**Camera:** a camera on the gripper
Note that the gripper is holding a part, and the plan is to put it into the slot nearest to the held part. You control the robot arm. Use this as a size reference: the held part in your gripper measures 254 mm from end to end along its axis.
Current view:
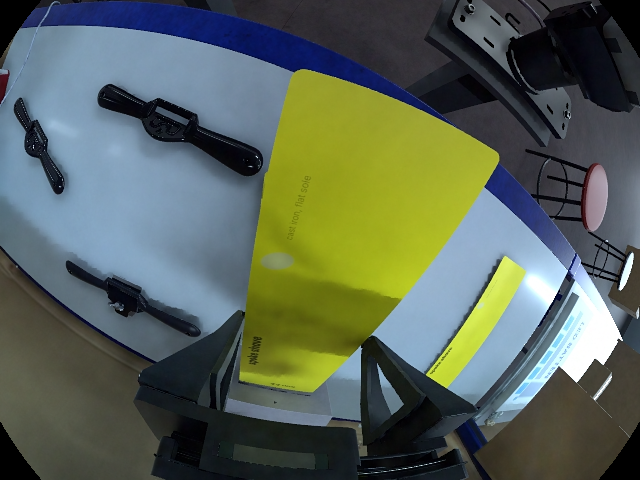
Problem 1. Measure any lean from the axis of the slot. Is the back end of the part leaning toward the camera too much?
Yes

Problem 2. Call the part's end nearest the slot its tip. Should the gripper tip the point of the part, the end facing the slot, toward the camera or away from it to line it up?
Toward the camera

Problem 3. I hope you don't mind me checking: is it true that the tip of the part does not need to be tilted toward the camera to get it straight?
No
